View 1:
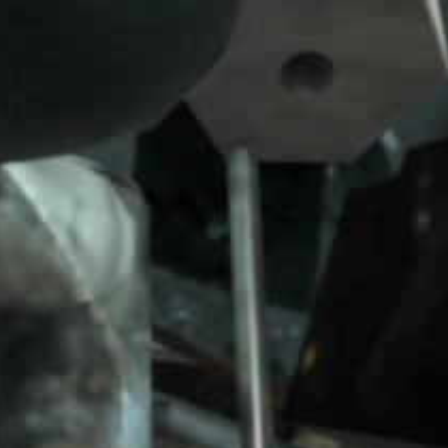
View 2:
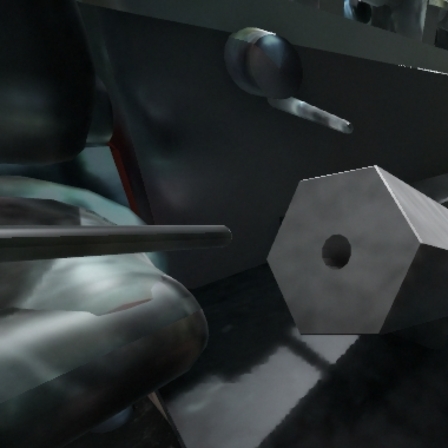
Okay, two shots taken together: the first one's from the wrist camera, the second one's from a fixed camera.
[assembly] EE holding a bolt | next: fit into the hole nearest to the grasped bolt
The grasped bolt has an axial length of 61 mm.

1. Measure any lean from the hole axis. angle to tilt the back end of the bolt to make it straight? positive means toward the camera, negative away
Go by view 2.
-4°
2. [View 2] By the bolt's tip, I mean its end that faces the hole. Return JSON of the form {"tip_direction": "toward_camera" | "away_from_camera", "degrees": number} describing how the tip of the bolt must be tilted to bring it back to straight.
{"tip_direction": "toward_camera", "degrees": 4}
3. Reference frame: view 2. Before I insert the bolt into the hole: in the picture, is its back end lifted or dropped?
Dropped
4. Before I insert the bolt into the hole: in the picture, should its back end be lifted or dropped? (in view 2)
Lifted
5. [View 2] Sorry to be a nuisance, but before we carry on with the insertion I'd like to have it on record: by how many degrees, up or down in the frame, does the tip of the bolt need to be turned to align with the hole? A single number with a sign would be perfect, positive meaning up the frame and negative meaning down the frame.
-9°
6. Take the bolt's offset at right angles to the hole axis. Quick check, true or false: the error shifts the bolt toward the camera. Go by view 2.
False
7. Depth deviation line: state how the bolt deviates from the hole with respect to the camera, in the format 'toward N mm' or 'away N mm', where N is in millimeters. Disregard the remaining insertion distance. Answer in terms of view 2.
away 11 mm
